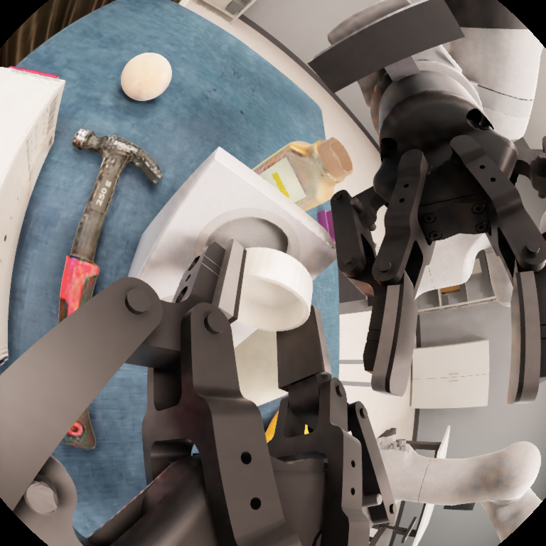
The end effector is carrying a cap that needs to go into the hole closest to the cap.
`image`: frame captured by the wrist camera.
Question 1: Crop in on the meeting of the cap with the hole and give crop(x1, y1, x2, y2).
crop(160, 150, 360, 350)
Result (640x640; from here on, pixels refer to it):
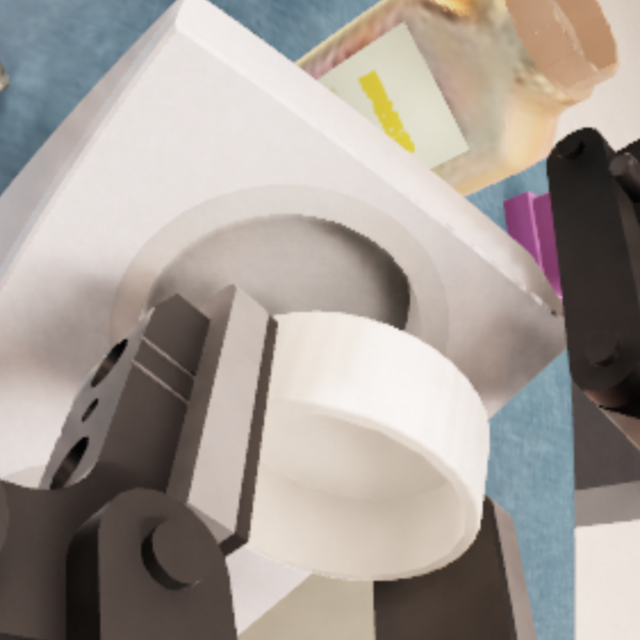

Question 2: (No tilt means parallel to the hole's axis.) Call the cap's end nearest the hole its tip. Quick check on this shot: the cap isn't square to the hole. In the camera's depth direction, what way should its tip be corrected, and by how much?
Away from the camera, 9°

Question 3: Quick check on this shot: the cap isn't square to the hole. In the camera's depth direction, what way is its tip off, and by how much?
Toward the camera, 9°

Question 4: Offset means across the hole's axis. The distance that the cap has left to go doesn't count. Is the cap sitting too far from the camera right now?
Yes

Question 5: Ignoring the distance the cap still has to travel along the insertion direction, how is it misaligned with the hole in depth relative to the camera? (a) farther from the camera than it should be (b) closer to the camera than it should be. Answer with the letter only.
a

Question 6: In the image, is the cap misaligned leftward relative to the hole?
No

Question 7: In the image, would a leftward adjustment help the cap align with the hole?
Yes

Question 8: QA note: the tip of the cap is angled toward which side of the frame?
Right

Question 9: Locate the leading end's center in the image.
(347, 413)

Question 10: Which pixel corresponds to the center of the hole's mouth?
(281, 344)

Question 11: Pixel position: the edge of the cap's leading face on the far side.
(362, 495)

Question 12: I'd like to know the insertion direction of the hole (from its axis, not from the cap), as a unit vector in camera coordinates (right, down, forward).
[-0.14, -0.62, 0.77]

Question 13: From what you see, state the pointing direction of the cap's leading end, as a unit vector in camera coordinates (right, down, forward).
[0.20, -0.74, 0.64]

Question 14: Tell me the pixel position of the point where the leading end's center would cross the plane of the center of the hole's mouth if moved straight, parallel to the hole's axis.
(333, 345)

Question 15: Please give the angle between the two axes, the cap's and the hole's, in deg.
22
